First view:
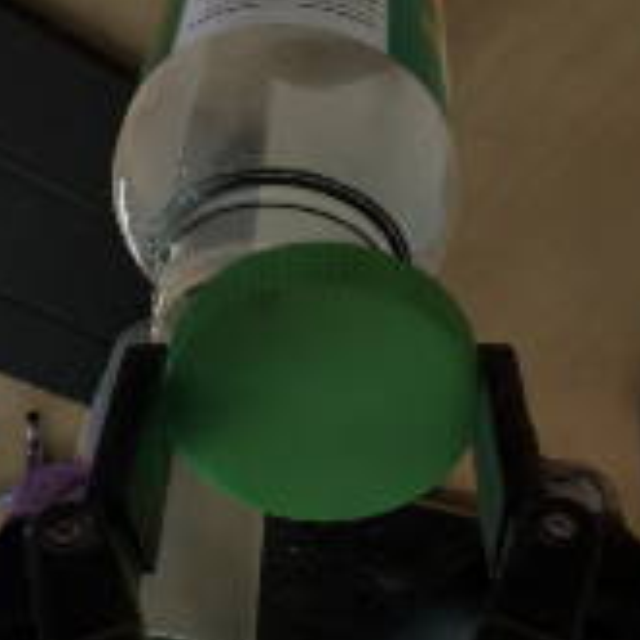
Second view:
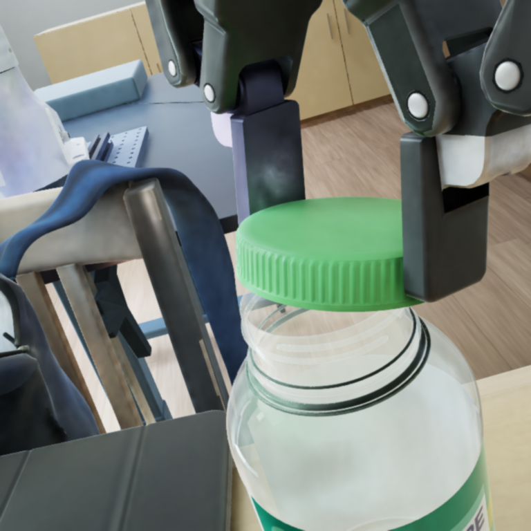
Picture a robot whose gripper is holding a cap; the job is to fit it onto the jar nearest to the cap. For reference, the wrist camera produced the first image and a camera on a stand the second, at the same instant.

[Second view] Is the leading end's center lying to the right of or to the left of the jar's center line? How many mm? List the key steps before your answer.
Leading end at (347, 265), jar at (319, 287)
Gap along the axis ≈ 8.7 mm
Pushed straight on, it lands at (353, 292)
Its miss has a component of 32.0 px to the right
Scale that way ≈ 3.6 px/mm
Offset = 32.0 / 3.6 = 8.9 mm
Answer: right, 8.9 mm
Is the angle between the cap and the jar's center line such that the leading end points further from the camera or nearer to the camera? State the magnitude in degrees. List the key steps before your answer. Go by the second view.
Leading end at (347, 265)
10 mm back along its center line: (347, 229)
If it were straight, that would be at (340, 232)
The difference has a component of 2.2 px further from the camera
At about 1.66 px/mm, that's 2.2 / 1.66 = 1.3 mm
Its back end leans asin(1.3 / 10) = 7° that way, so its leading end points nearer to the camera
Answer: nearer, 7 degrees
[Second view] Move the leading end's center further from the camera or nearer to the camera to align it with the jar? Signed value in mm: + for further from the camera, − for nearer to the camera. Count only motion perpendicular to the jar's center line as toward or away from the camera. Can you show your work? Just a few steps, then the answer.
The second view: leading end at (347, 265), jar at (319, 287)
The first view: leading end at (324, 374), jar at (273, 348)
Let g be the gap along the axis, d the offset away from the second view's camera, and s the offset to the right in the second view
s ≈ 8.9 mm
In the second view it looks 4.0 mm out along the axis: 0.86 g + 0.5 d - 0.01 s = 4.0
In the first view it looks 10.3 mm across the axis (right is positive): -0.87 d + 0.5 s = 10.3
Solving: g = 8.7 mm, d = -6.7 mm
Answer: +6.7
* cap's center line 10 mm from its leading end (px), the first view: (323, 408)
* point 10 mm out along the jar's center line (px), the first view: (268, 388)
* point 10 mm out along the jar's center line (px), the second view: (311, 257)
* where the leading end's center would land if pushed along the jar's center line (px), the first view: (326, 340)
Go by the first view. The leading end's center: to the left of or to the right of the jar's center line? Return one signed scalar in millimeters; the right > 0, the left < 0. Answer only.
+10.5
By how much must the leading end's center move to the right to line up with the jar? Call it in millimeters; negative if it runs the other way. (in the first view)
-10.5
